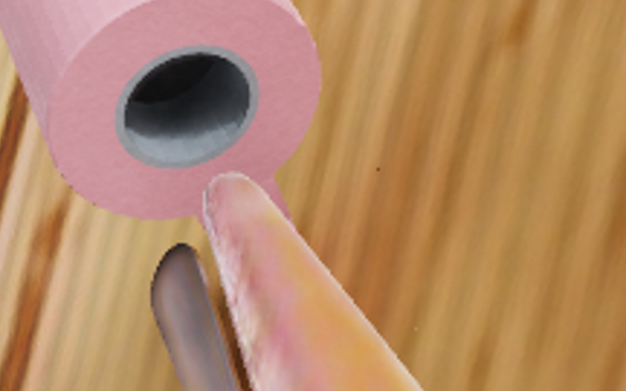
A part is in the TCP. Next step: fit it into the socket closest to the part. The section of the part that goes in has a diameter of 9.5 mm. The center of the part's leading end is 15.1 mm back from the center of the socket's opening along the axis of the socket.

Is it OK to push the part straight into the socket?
No. Swing the part's tail end 4.7 degrees nearer to the camera, pivoting on its leading end. Then push it straight in.
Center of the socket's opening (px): (187, 108)
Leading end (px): (222, 183)
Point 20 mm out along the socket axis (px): (240, 212)
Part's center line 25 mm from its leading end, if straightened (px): (297, 332)
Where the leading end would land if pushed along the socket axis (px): (183, 106)
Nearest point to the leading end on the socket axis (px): (226, 185)
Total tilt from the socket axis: 4.7 degrees
